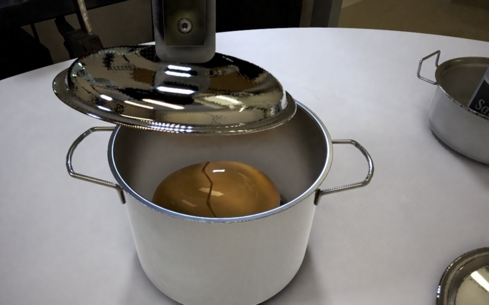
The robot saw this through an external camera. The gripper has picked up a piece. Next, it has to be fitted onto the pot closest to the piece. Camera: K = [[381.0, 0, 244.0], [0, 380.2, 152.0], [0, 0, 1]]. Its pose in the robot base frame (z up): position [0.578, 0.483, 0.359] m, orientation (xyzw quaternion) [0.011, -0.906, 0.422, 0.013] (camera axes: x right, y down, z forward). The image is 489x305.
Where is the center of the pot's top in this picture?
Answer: (222, 136)
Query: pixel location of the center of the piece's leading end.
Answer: (181, 87)
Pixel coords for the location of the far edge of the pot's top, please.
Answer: (216, 81)
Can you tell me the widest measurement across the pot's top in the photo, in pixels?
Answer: 225 px
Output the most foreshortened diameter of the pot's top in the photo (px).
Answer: 141 px
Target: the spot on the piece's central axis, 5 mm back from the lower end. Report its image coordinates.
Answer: (182, 76)
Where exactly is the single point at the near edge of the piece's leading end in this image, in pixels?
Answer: (181, 134)
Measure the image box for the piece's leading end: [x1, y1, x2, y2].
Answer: [52, 58, 296, 135]
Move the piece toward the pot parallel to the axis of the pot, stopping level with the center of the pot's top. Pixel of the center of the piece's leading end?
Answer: (184, 125)
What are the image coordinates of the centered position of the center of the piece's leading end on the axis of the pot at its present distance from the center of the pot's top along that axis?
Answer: (221, 98)
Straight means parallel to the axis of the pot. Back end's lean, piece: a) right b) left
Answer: a
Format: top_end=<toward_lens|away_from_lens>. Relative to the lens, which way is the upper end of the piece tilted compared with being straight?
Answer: top_end=away_from_lens
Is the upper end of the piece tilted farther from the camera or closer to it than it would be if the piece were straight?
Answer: farther
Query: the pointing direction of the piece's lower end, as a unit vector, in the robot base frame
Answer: [0.11, 0.25, -0.96]
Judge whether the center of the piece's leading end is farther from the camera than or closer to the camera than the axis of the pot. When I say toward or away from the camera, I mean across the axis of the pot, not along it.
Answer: farther
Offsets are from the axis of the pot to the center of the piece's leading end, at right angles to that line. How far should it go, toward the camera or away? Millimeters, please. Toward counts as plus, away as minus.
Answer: +9 mm
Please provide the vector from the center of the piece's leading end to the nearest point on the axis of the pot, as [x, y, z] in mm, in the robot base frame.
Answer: [-16.9, 7.3, 0.0]
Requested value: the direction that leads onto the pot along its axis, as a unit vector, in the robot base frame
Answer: [0.00, 0.00, -1.00]
